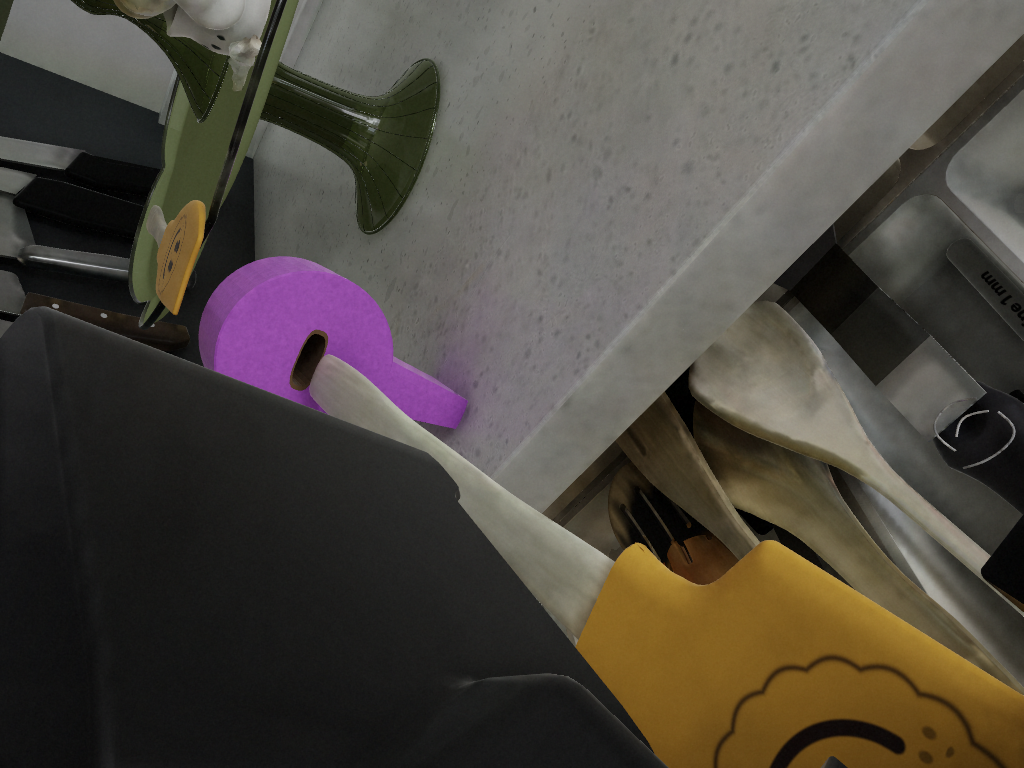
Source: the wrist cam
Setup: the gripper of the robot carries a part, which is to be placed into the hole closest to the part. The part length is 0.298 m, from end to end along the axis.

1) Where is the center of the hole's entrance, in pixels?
(308, 360)
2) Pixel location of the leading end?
(318, 372)
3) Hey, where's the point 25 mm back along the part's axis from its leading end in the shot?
(341, 391)
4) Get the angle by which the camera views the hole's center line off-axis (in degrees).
20
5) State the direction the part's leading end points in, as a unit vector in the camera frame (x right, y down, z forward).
[-0.53, -0.29, 0.80]
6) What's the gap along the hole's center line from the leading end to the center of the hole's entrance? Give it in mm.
9.1 mm
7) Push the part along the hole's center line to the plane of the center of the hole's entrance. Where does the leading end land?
(312, 366)
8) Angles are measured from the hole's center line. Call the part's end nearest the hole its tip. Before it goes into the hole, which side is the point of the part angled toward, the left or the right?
It's angled toward the left.
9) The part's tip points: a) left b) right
a
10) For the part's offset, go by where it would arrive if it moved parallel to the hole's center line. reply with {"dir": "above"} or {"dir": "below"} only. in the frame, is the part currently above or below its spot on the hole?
{"dir": "below"}
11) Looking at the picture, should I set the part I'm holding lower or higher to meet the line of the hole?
higher
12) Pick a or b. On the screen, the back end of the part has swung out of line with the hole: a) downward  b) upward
a
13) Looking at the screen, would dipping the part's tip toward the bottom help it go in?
Yes
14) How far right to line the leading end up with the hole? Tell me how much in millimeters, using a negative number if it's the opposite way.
-1.4
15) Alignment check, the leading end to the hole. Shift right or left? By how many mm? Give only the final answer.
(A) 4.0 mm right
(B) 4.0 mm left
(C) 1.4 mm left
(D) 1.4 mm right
C
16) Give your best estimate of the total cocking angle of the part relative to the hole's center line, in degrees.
4
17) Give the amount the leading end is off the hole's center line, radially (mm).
3.3
